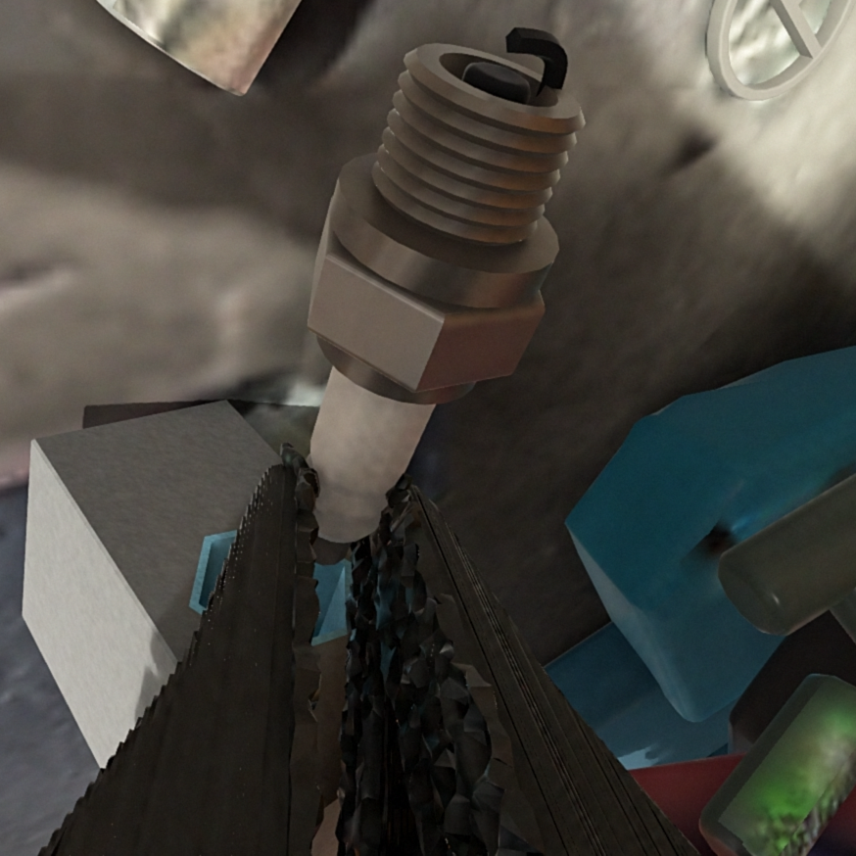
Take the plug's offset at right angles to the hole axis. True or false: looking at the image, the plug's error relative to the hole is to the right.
True
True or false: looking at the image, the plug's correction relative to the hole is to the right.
False
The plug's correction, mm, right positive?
-4.6 mm
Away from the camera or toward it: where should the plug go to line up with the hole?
Away from it
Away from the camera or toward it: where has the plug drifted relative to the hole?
Toward it
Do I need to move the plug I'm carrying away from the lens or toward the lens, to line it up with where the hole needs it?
I need to move it away from the lens.
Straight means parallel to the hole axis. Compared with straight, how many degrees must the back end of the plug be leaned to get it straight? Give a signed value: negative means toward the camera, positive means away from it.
+9°
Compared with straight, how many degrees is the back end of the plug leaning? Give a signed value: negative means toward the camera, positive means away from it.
-9°
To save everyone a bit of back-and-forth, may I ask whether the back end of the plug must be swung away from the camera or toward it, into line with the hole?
Away
